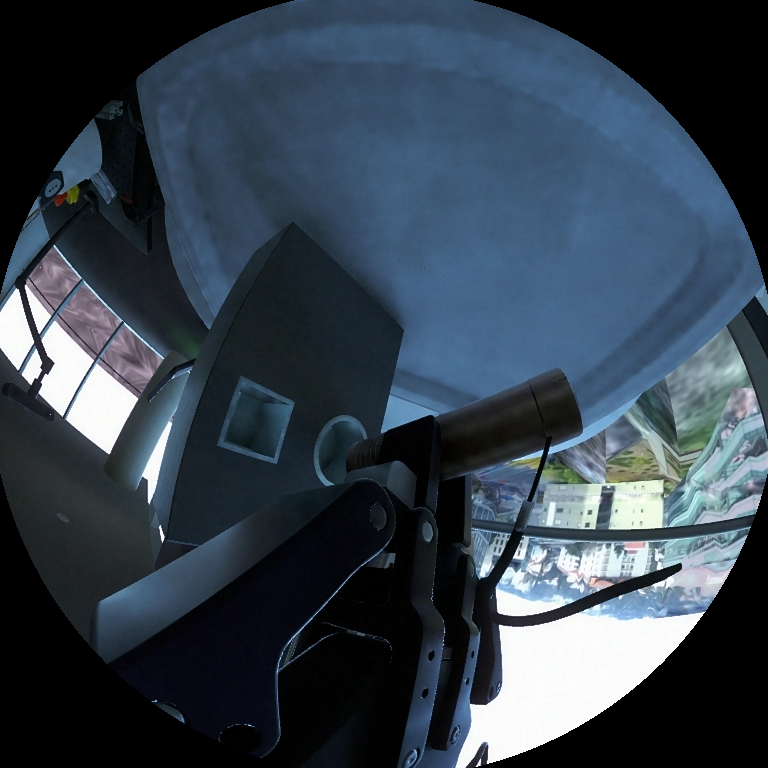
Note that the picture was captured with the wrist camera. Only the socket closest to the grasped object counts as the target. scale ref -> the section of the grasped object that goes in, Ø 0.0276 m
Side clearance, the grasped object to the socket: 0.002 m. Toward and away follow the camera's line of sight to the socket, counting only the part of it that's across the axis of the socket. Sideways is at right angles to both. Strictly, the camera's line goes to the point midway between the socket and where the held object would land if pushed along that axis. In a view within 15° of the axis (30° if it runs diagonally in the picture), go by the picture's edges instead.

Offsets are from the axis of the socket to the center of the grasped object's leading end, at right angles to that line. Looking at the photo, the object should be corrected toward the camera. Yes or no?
Yes
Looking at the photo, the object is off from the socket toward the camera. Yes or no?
No
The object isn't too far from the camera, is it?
Yes, it is.
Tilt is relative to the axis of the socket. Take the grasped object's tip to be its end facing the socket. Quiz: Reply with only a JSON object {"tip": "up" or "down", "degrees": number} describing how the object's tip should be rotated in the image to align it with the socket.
{"tip": "up", "degrees": 22}
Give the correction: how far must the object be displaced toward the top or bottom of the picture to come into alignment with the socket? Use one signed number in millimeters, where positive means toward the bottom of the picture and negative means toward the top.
-6 mm
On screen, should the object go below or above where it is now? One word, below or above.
above
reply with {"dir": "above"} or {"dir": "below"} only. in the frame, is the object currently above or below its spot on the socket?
{"dir": "below"}
